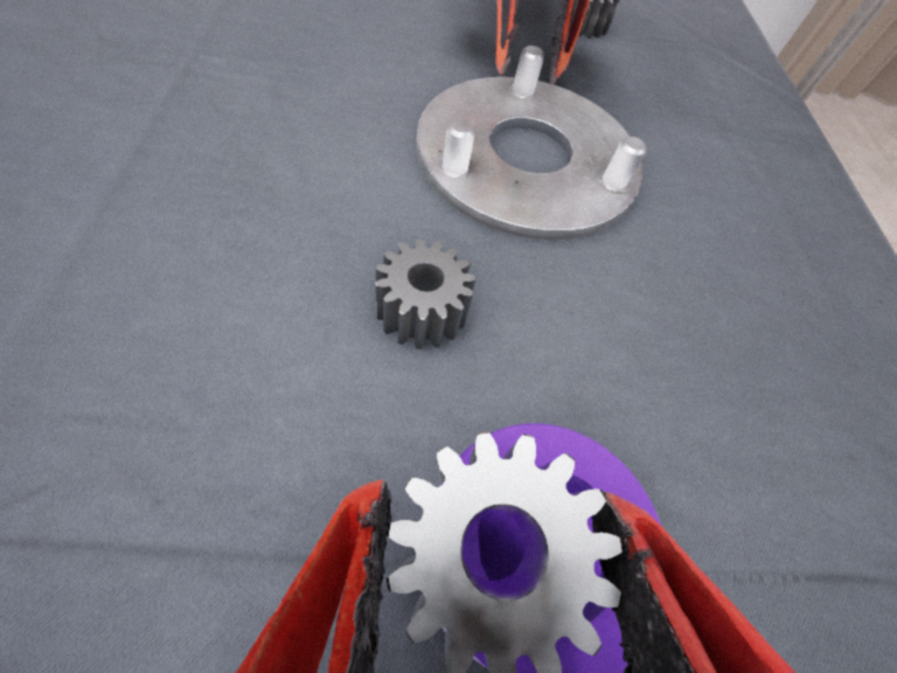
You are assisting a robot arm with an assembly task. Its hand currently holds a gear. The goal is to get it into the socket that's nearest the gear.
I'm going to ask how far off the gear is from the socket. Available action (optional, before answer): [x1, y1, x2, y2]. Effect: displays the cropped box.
[200, 163, 710, 673]
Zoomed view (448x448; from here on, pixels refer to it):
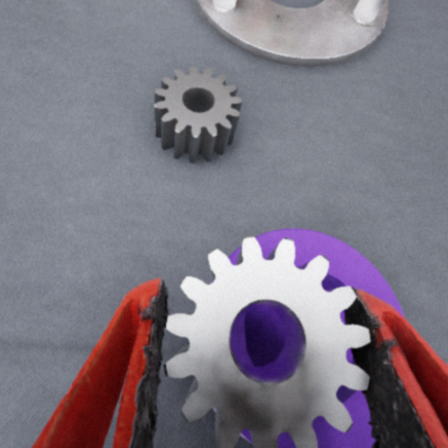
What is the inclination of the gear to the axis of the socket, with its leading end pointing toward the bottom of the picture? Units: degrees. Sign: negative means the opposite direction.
-5
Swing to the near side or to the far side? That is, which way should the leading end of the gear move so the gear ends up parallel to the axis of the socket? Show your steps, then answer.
Leading end at (256, 334)
20 mm back along its center line: (264, 338)
If it were straight, that would be at (274, 324)
The difference has a component of 14.3 px to the near side
At about 4.47 px/mm, that's 14.3 / 4.47 = 3.2 mm
Its rear end leans asin(3.2 / 20) = 9° that way, so its leading end points to the far side
So: Near side
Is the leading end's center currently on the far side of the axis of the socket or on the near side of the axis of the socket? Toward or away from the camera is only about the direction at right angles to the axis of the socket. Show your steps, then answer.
Leading end at (256, 334), socket at (308, 332)
Gap along the axis ≈ 26.3 mm
Pushed straight in, it lands at (239, 342)
Its miss has a component of 68.3 px to the near side
Scale that way ≈ 2.99 px/mm
Offset = 68.3 / 2.99 = 22.8 mm
So: Near side
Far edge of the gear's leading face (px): (330, 305)
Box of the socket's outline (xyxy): [244, 266, 371, 408]
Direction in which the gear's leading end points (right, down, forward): [0.00, 0.38, 0.93]
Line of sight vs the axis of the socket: 19°
